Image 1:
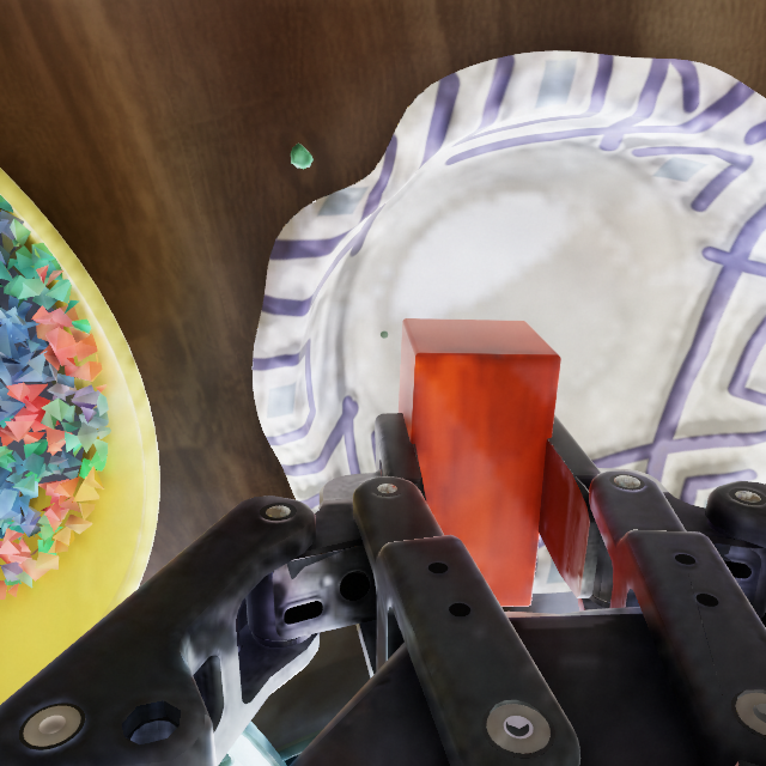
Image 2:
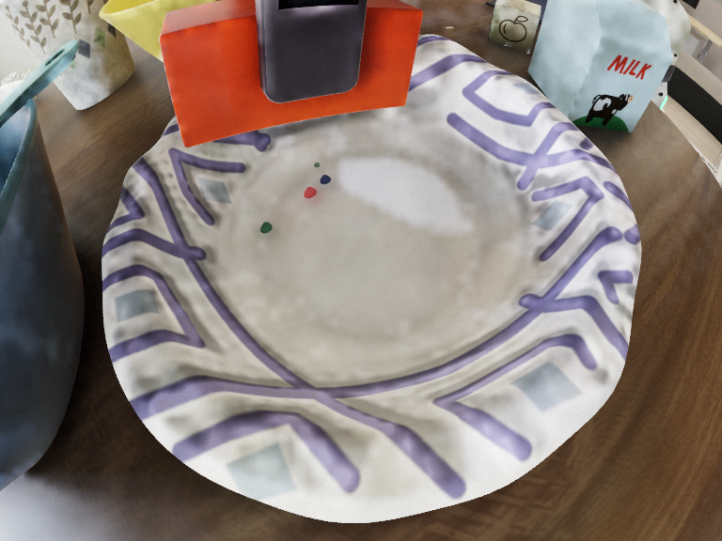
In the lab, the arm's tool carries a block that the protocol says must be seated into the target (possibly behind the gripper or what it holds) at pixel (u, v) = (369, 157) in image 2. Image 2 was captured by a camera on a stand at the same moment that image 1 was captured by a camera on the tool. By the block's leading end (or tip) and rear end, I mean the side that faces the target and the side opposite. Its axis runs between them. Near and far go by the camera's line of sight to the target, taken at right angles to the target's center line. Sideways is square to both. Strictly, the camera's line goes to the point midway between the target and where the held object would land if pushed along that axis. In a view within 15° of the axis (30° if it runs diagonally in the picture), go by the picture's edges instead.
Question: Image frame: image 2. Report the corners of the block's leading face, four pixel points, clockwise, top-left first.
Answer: (181, 100), (362, 68), (406, 107), (184, 150)
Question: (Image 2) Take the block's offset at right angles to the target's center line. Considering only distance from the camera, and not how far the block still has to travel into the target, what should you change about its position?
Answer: Move it closer to the camera
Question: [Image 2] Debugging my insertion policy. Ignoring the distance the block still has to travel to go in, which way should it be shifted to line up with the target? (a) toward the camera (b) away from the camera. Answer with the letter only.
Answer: a
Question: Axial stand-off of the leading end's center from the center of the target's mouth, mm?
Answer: 8 mm
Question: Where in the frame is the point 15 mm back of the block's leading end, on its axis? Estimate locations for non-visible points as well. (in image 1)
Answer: (466, 462)
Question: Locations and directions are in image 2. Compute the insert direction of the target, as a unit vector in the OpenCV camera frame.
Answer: [0.04, 0.45, 0.89]
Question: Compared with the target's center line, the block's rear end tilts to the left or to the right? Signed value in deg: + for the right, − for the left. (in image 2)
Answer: 9
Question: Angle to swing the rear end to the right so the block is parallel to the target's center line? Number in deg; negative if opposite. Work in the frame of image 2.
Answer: -9
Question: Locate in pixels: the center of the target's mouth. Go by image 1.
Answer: (550, 371)
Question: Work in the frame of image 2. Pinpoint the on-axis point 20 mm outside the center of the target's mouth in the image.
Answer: (367, 92)
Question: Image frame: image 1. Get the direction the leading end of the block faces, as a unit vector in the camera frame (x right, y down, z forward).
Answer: [-0.07, -0.33, 0.94]
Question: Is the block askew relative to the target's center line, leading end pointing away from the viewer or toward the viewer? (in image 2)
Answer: Toward
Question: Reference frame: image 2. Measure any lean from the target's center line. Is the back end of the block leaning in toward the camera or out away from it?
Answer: away
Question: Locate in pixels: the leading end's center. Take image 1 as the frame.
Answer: (455, 435)
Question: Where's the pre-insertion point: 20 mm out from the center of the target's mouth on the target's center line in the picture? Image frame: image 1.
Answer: (580, 414)
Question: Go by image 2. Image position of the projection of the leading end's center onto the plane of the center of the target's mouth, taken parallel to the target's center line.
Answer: (293, 120)
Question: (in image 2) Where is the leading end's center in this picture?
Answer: (288, 97)
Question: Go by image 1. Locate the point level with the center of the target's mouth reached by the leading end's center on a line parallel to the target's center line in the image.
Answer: (448, 417)
